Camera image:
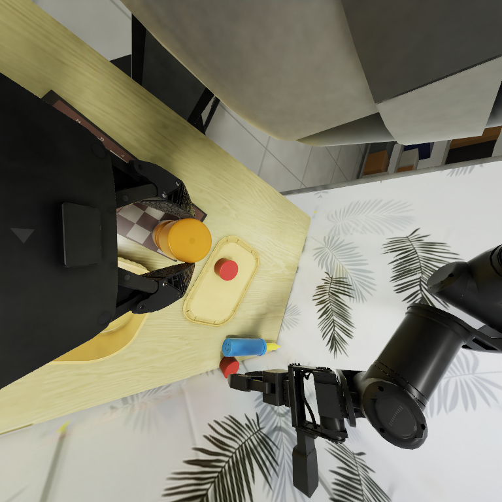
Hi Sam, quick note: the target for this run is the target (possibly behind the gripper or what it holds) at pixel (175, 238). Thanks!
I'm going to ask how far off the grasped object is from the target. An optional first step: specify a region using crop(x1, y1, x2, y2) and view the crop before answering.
crop(130, 200, 230, 300)
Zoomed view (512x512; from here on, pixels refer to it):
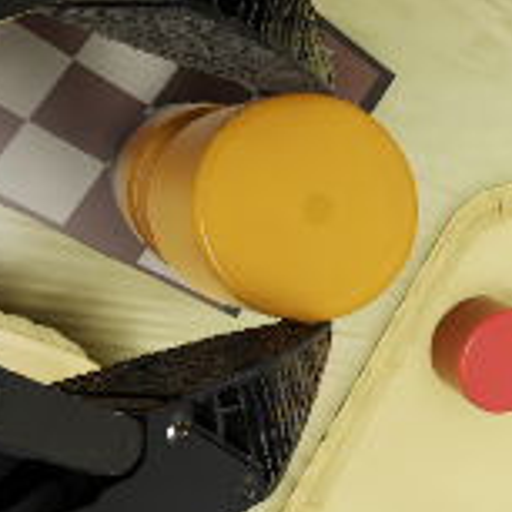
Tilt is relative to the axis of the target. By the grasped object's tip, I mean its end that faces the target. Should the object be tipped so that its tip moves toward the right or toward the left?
Its tip should move toward the right.
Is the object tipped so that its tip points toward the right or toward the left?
Its tip points toward the left.
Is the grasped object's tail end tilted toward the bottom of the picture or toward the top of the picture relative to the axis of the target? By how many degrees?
6° up
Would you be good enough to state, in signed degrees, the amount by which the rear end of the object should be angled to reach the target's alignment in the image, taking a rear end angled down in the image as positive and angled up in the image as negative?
+6°
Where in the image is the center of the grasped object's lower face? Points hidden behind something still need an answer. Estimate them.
(260, 208)
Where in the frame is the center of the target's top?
(234, 197)
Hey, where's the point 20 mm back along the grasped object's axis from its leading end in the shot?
(290, 208)
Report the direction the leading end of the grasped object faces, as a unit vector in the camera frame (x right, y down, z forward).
[-0.70, -0.06, 0.71]
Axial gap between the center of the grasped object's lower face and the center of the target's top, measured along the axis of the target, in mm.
Unclear when looking along the axis: about 13 to 39 mm. A side view would help.
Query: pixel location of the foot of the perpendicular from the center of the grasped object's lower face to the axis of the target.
(260, 209)
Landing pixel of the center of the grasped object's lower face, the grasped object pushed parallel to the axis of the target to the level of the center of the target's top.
(235, 195)
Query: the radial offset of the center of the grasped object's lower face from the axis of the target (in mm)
0.4
